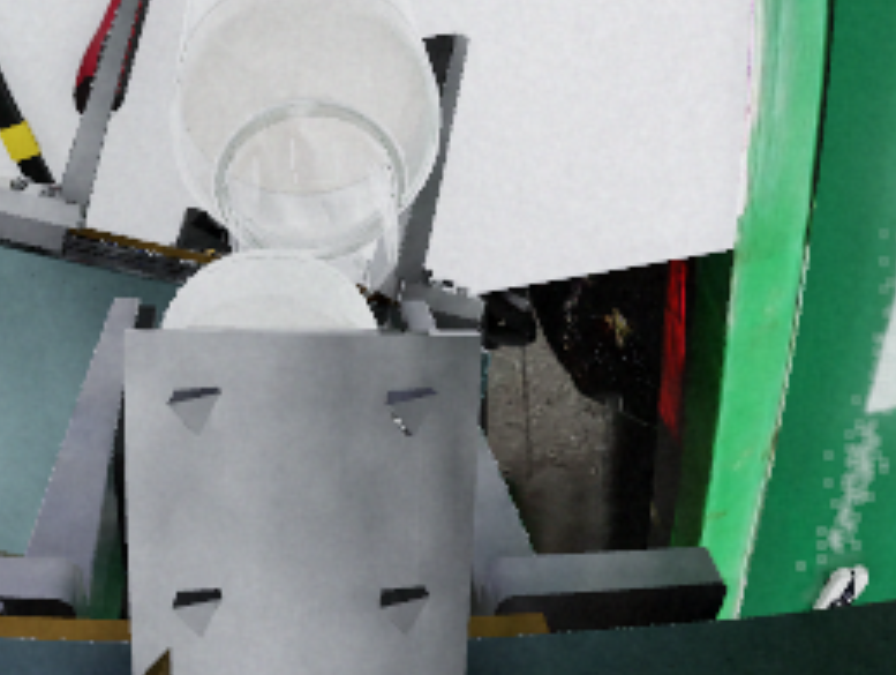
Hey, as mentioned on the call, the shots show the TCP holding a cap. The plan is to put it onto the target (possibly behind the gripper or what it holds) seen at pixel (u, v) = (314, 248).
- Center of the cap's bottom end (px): [268, 347]
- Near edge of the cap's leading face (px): [262, 247]
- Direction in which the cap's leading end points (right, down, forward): [-0.07, -0.46, 0.89]
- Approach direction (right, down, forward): [-0.06, -0.65, 0.76]
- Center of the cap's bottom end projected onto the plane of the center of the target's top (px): [267, 258]
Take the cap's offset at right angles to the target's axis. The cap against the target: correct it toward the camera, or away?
toward the camera
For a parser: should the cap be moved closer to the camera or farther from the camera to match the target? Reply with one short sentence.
It should be moved closer to the camera.
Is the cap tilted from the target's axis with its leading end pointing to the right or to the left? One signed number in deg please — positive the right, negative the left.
-1
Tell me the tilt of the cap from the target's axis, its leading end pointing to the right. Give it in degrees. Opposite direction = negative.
-1
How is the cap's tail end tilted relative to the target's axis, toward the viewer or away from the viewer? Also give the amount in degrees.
13° toward
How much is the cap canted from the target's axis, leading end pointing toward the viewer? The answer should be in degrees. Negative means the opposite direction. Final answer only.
-13
